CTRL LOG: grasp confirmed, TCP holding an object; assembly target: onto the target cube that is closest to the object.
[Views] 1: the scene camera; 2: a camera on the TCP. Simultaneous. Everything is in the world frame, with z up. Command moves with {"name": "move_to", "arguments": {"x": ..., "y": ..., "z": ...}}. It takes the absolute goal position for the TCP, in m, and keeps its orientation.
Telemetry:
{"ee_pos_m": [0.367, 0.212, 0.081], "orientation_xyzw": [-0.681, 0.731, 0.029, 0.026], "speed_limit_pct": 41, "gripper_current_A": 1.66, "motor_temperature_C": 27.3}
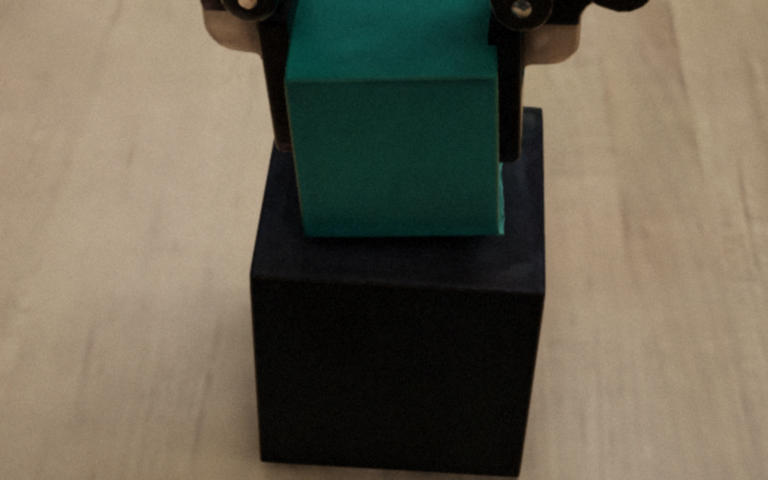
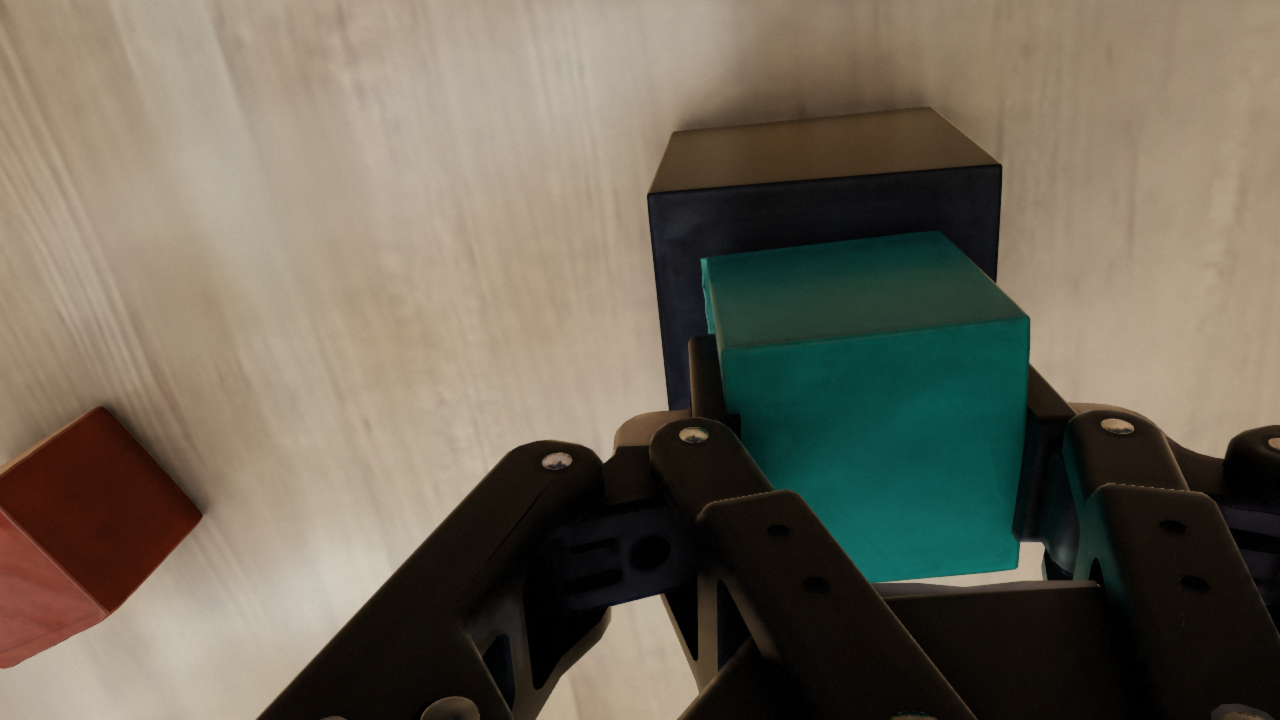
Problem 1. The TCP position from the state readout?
[0.367, 0.212, 0.081]

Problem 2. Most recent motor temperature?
27.3 C
